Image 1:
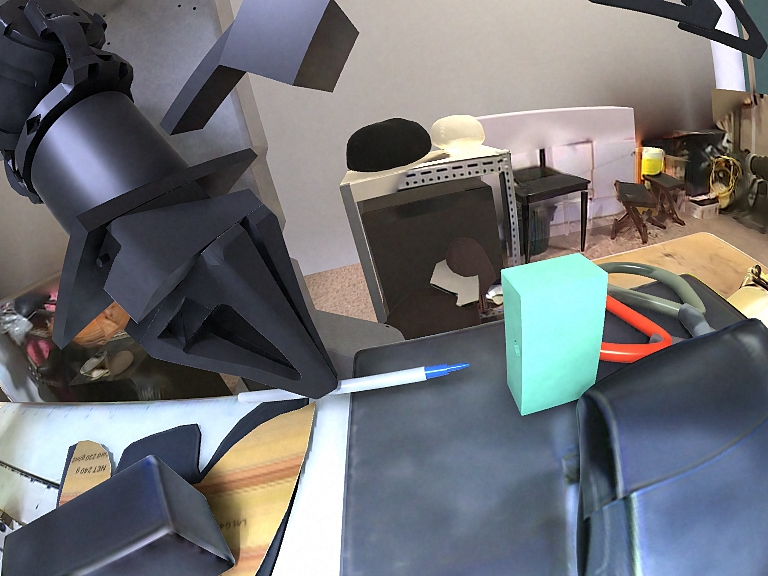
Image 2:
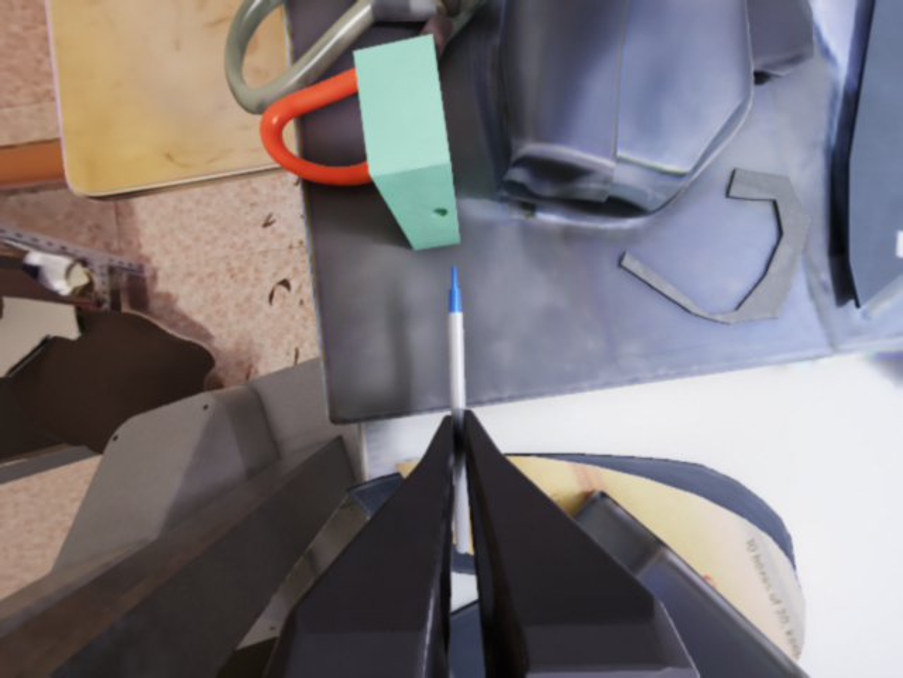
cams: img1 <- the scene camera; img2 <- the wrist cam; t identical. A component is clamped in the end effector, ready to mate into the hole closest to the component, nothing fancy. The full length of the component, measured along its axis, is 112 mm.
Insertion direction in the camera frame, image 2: [-0.14, -0.99, 0.04]
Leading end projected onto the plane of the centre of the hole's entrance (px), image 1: (519, 352)
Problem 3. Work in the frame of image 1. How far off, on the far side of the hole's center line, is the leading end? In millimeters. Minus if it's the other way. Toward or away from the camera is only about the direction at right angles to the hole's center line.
-2.4
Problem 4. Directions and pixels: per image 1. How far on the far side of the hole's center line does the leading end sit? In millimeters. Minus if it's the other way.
-2.4
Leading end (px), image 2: (453, 266)
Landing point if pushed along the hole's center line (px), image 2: (446, 211)
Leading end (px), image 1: (469, 364)
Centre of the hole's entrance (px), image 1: (516, 348)
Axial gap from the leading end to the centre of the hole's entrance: 21.5 mm
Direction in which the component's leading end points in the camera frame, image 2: [-0.03, -1.00, -0.04]
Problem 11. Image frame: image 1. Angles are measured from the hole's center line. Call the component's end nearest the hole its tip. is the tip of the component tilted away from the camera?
no
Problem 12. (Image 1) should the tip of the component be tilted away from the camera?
yes
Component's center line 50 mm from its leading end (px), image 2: (457, 394)
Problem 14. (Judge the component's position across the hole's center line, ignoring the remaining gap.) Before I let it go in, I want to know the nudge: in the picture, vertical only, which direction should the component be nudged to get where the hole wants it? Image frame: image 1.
Up
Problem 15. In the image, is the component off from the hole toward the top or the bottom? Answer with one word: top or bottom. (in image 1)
bottom
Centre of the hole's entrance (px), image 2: (438, 213)
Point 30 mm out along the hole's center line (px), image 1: (447, 364)
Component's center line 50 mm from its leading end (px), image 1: (353, 385)
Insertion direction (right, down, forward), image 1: [0.97, -0.21, -0.09]
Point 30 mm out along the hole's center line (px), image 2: (449, 289)
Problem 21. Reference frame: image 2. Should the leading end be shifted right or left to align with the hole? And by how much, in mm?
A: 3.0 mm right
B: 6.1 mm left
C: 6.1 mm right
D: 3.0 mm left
D
